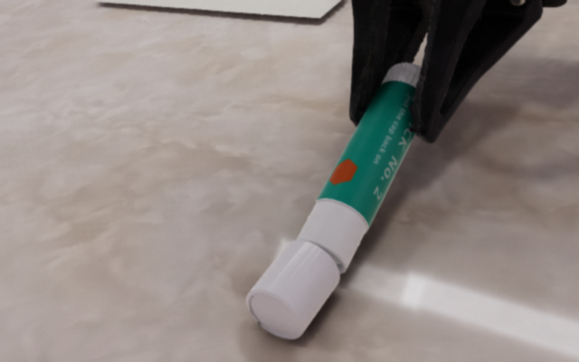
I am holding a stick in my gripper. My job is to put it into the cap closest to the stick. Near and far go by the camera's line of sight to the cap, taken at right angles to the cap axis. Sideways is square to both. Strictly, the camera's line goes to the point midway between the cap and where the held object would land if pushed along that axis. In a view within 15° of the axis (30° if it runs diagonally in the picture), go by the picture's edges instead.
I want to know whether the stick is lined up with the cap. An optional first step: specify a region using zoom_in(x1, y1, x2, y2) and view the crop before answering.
zoom_in(230, 80, 460, 310)
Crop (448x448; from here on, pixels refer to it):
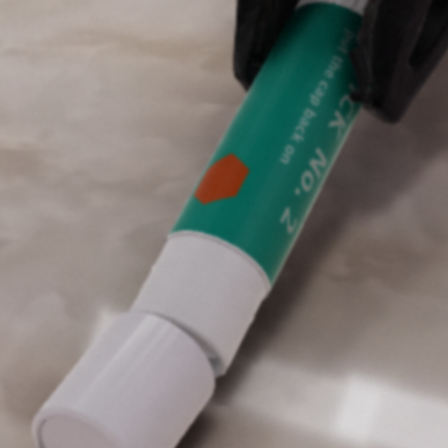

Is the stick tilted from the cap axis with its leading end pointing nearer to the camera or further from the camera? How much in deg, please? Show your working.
Leading end at (174, 347)
50 mm back along its center line: (296, 115)
If it were straight, that would be at (306, 171)
The difference has a component of 46.0 px nearer to the camera
At about 4.11 px/mm, that's 46.0 / 4.11 = 11.2 mm
Its rear end leans asin(11.2 / 50) = 13° that way, so its leading end points further from the camera
Answer: 13° further

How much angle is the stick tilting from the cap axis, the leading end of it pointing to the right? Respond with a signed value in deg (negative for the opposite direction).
+8

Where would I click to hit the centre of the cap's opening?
(159, 360)

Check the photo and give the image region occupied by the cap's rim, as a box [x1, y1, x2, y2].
[108, 314, 212, 404]

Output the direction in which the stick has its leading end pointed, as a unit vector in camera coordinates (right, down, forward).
[-0.45, 0.76, -0.47]

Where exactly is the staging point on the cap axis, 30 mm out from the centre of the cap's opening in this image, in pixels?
(245, 246)

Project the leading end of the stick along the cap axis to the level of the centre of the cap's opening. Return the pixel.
(163, 362)
